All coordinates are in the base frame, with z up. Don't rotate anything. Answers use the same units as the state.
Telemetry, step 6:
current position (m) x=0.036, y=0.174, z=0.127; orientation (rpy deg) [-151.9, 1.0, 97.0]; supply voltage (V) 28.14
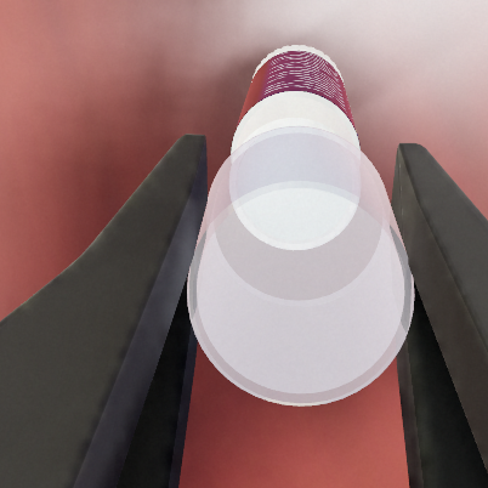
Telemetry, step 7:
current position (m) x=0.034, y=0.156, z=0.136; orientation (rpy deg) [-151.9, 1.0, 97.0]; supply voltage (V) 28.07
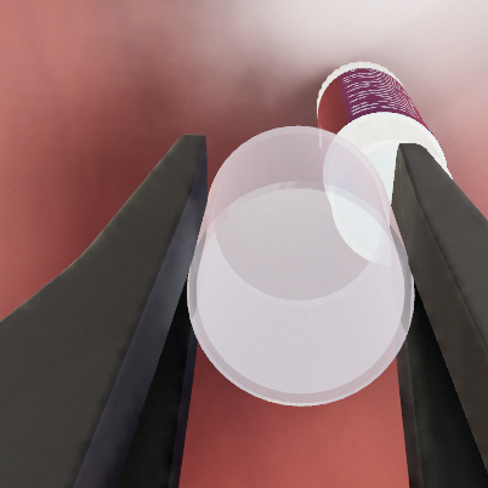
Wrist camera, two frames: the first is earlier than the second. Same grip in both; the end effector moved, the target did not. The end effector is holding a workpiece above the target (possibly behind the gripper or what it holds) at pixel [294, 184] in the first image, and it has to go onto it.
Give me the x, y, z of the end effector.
x=0.034, y=0.156, z=0.136
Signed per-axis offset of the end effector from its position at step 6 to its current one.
x=-0.002, y=-0.018, z=0.009
